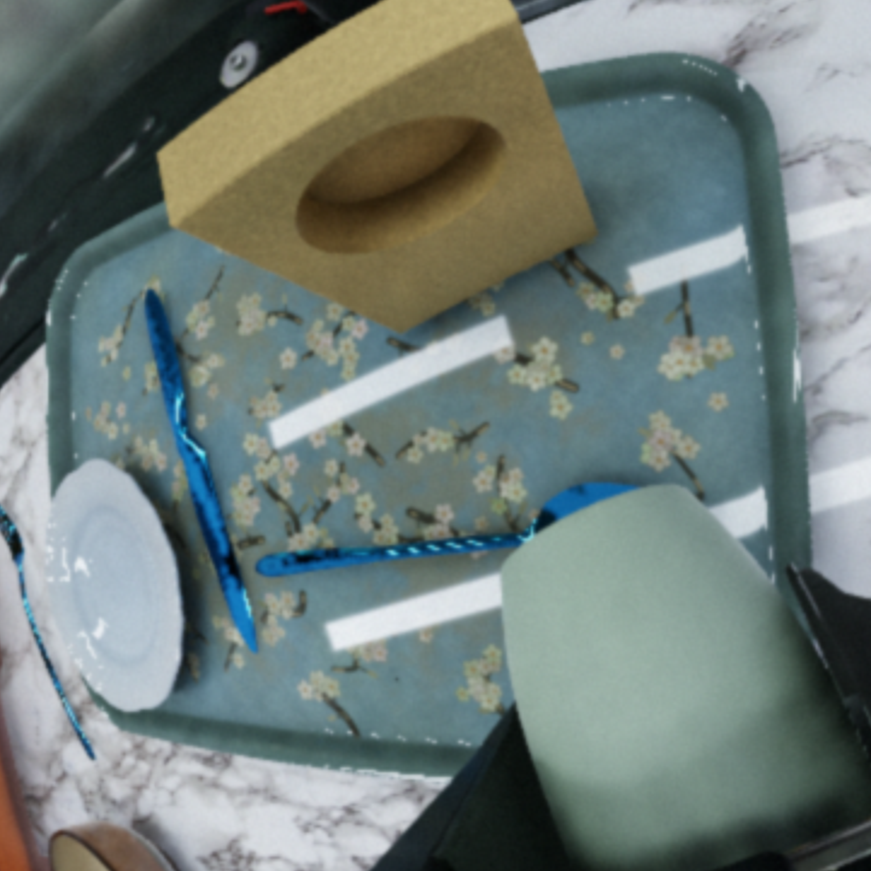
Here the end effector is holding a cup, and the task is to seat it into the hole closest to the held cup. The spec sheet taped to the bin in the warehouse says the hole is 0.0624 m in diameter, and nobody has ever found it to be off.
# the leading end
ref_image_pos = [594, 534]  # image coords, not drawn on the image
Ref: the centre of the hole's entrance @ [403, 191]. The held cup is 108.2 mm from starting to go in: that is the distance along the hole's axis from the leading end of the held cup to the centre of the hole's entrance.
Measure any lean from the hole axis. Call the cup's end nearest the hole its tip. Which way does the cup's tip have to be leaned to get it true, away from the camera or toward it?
Toward

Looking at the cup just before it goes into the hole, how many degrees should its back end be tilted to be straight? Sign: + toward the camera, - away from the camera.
-15.9°

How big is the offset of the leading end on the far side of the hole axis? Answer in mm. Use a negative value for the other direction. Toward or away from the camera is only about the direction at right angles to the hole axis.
-7.5

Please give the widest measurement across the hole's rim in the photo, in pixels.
225 px

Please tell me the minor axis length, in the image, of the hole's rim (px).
114 px

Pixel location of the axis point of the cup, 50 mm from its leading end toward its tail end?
[684, 727]

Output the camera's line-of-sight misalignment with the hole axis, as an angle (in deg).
58.3°

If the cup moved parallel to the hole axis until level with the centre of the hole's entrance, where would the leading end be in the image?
[433, 163]

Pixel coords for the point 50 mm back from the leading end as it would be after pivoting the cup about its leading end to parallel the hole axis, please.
[679, 717]
